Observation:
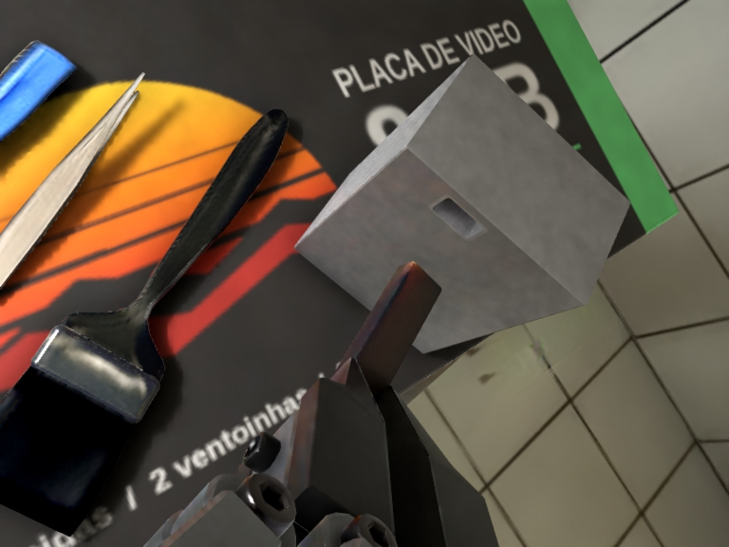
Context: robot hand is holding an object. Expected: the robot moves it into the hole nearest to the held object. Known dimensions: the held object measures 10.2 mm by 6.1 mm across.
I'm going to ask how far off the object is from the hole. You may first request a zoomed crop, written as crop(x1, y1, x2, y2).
crop(240, 150, 550, 460)
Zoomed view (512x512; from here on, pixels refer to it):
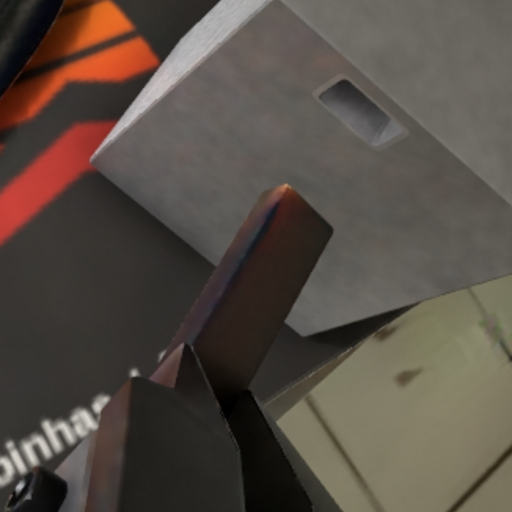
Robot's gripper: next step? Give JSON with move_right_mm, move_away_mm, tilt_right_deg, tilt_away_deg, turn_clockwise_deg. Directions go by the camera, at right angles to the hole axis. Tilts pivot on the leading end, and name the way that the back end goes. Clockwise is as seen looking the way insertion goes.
{"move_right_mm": 0.3, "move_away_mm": -0.3, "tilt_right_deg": -1, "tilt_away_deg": 0, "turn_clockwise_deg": -9}
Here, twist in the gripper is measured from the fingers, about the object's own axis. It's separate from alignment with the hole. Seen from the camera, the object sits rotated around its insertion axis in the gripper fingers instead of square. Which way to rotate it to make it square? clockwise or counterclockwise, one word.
counterclockwise
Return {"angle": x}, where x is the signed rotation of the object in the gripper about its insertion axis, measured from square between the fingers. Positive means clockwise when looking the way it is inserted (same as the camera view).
{"angle": 8.4}
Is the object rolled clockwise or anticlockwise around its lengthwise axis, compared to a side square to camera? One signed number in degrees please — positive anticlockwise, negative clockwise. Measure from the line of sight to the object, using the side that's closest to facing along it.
-27.2
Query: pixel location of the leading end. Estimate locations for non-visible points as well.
[299, 208]
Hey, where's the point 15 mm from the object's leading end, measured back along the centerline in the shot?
[249, 294]
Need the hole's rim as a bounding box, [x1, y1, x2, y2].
[316, 77, 405, 147]
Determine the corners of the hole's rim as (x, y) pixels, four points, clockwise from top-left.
[316, 96], [344, 77], [405, 130], [374, 147]
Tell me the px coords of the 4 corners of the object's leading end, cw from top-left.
[261, 188], [288, 180], [337, 229], [309, 235]
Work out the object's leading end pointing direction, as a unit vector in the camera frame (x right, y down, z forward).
[0.47, -0.75, 0.47]
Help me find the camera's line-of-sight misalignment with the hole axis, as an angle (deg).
53.5
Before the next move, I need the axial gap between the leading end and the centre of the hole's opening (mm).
18.8
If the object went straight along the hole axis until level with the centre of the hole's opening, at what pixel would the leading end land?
[357, 113]
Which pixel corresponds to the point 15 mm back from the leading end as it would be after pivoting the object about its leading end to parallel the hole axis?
[247, 293]
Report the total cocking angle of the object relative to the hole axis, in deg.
1.3
